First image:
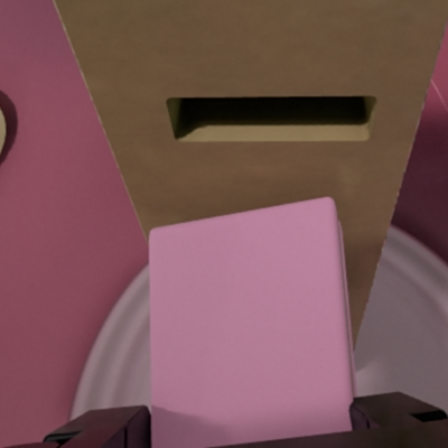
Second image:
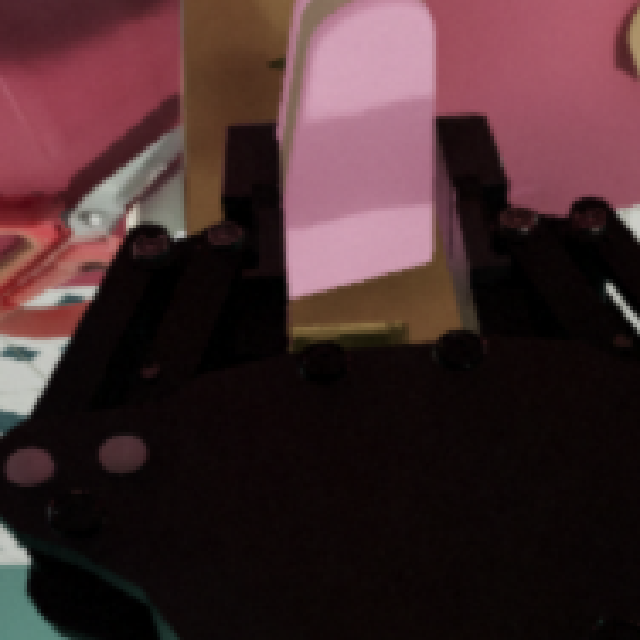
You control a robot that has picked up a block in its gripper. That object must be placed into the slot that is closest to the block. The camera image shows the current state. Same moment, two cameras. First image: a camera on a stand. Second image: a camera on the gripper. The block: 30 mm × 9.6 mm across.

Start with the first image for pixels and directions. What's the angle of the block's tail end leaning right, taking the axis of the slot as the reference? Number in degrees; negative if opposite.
4.0
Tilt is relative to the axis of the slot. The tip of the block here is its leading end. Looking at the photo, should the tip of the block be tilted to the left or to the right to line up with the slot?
To the right.
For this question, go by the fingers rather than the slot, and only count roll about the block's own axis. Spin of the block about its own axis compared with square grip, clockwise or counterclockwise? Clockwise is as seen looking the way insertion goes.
counterclockwise
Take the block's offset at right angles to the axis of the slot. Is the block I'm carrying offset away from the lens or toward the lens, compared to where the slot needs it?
It's offset away from the lens.
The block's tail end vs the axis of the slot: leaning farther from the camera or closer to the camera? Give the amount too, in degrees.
2.1° closer
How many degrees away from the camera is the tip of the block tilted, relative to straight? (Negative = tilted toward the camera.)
2.1°
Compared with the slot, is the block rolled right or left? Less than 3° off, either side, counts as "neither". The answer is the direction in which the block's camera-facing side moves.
left
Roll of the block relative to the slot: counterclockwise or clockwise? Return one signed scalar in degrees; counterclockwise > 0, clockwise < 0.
11.3
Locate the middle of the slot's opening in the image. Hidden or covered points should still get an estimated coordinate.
[271, 119]
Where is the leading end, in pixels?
[245, 224]
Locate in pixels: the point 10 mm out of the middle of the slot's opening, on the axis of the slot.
[271, 176]
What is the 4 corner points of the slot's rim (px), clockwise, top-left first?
[164, 97], [378, 95], [369, 140], [175, 141]
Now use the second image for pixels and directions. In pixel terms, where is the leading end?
[345, 262]
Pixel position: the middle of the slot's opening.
[322, 354]
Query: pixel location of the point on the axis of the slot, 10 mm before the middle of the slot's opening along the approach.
[328, 332]
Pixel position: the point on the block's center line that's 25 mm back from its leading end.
[352, 196]
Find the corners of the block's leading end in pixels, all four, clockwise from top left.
[258, 259], [415, 219], [433, 263], [271, 305]
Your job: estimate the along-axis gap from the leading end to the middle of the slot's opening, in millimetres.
11
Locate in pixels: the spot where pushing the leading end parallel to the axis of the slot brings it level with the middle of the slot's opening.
[339, 287]
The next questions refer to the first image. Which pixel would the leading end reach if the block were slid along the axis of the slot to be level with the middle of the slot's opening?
[247, 166]
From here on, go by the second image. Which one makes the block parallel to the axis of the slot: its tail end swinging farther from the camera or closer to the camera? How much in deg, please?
3.1° farther
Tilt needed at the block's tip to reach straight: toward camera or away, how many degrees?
Toward, 3.1°
